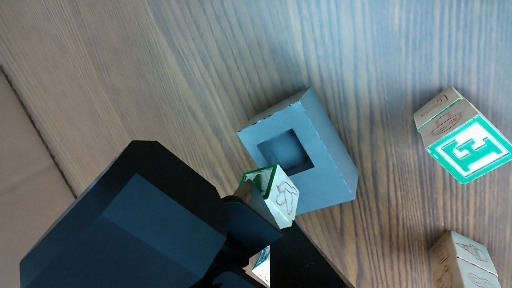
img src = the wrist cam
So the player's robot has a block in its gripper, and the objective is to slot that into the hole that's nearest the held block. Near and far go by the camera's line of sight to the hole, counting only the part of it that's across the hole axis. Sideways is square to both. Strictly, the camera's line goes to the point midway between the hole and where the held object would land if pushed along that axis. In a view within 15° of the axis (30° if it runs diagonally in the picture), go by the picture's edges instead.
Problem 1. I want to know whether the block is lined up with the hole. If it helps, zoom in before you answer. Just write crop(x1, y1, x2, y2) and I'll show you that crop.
crop(210, 100, 350, 240)
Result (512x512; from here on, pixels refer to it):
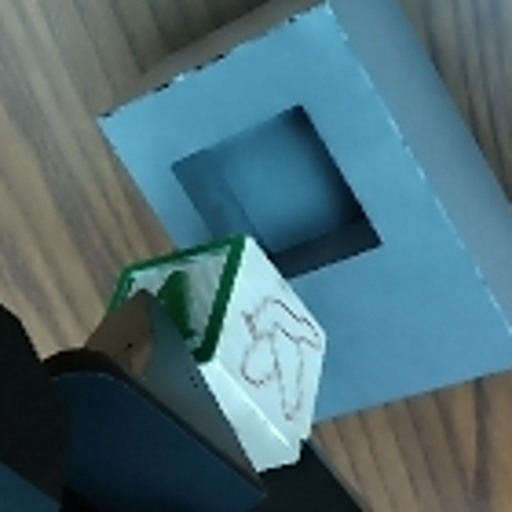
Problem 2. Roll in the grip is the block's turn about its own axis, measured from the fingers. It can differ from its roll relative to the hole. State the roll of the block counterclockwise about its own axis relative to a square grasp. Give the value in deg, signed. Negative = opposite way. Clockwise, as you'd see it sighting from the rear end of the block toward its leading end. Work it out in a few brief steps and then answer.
Across its leading end, its midline runs from (164, 313) to (290, 283)
Square in the fingers, that would run from (172, 322) to (281, 273)
So it's rolled about 11° clockwise
So: -11
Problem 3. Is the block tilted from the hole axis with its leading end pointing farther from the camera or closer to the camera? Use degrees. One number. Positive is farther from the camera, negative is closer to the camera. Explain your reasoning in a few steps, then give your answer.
Leading end at (224, 299)
10 mm back along its center line: (213, 339)
If it were straight, that would be at (207, 327)
The difference has a component of 8.6 px farther from the camera
At about 4.13 px/mm, that's 8.6 / 4.13 = 2.1 mm
Its rear end leans asin(2.1 / 10) = 12° that way, so its leading end points closer to the camera
So: -12
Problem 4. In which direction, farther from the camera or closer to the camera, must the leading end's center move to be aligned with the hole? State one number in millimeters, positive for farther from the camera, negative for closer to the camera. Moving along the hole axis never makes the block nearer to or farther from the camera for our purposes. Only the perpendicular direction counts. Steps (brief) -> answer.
Leading end at (224, 299), hole at (273, 204)
Gap along the axis ≈ 22.4 mm
Pushed straight in, it lands at (258, 243)
Its miss has a component of 41.3 px farther from the camera
Scale that way ≈ 3.98 px/mm
Offset = 41.3 / 3.98 = 10.4 mm
So: -10.4
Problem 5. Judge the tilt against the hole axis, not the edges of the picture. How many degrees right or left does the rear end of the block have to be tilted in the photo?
12° left.
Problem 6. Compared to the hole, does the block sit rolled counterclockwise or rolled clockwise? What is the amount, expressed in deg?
4 degrees clockwise
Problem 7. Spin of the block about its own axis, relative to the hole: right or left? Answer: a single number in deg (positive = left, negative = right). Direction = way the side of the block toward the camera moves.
-4
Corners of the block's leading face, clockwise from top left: (121, 265), (249, 229), (329, 333), (203, 359)
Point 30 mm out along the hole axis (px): (227, 278)
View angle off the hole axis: 32 degrees
